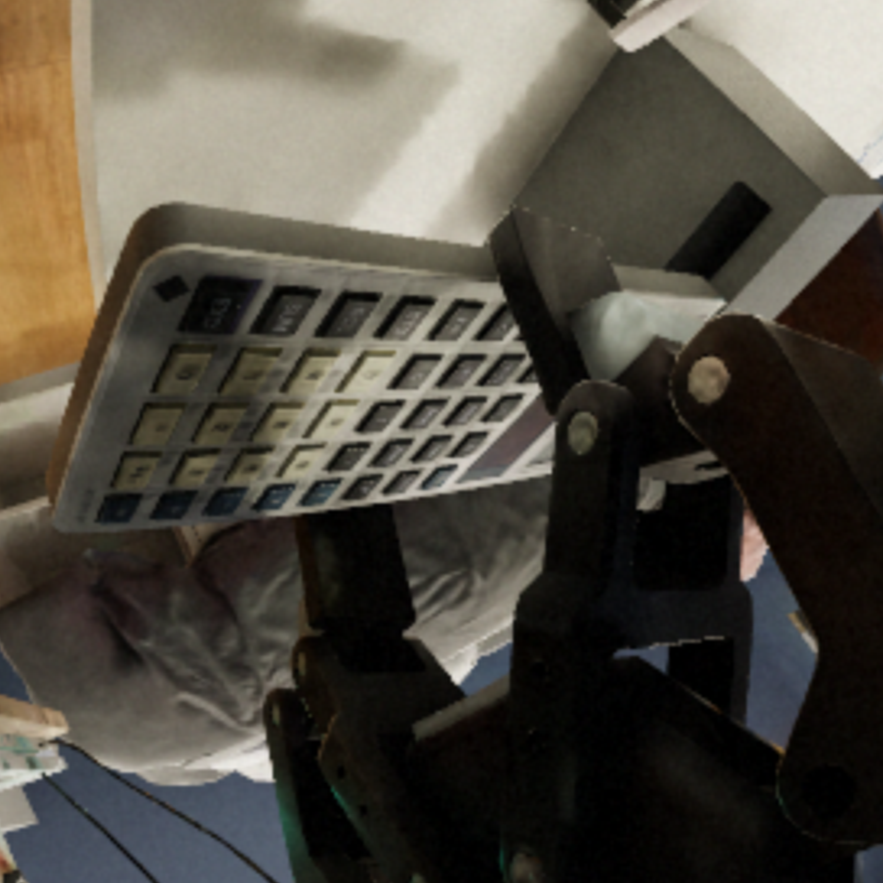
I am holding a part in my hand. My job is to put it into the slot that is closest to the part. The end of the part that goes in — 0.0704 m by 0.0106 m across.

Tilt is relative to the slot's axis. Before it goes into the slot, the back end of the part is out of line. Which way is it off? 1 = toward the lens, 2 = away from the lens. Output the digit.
1

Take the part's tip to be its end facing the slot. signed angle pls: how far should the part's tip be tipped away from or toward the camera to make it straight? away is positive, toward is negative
-3°

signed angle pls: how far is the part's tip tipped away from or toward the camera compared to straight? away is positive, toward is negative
+3°

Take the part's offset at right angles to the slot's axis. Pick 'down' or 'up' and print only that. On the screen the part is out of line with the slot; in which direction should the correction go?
up

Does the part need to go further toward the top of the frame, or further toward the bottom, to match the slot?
Further toward the top

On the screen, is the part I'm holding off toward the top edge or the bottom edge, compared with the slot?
bottom

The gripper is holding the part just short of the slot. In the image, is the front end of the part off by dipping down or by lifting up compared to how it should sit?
down

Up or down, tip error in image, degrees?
Down 8°

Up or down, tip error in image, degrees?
Down 8°
